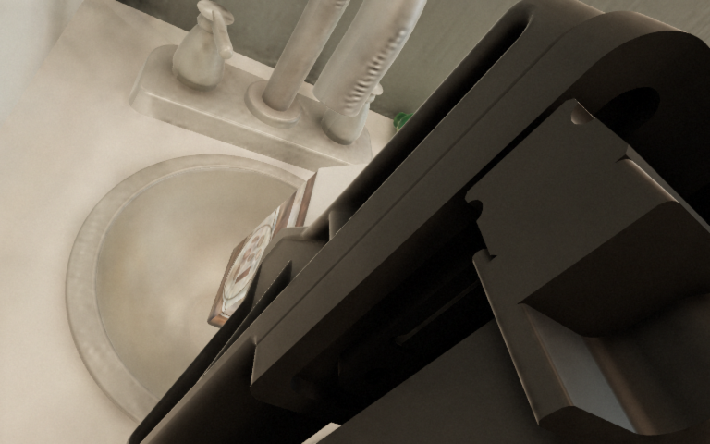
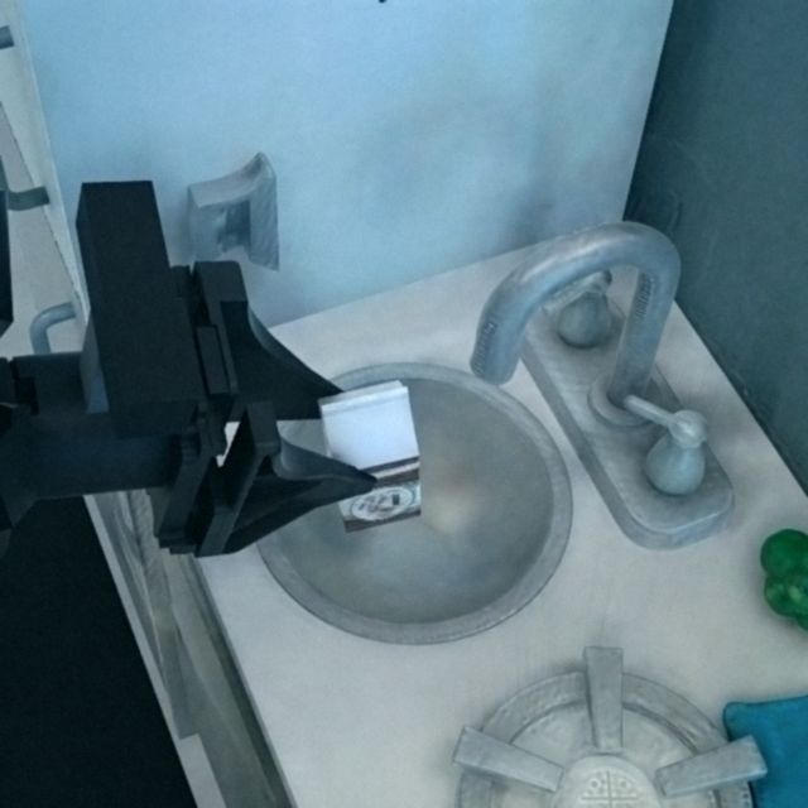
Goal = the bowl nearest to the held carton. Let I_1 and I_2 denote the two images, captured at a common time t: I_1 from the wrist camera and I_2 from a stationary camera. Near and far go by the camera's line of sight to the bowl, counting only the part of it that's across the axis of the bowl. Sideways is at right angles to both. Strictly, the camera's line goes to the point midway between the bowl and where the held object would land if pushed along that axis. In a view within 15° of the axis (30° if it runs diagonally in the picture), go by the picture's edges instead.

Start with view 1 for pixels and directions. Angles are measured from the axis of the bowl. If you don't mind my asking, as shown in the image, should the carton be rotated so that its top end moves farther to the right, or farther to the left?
Its top end should move 9.0° farther to the left.
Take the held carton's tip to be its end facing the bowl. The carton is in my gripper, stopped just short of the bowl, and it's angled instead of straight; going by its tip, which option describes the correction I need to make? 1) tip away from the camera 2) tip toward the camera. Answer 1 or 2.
2
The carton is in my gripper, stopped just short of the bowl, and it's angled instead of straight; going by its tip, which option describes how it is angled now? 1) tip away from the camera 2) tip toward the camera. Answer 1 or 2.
1
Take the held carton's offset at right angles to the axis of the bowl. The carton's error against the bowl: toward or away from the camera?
Toward
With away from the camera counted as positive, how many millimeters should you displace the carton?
17.5 mm
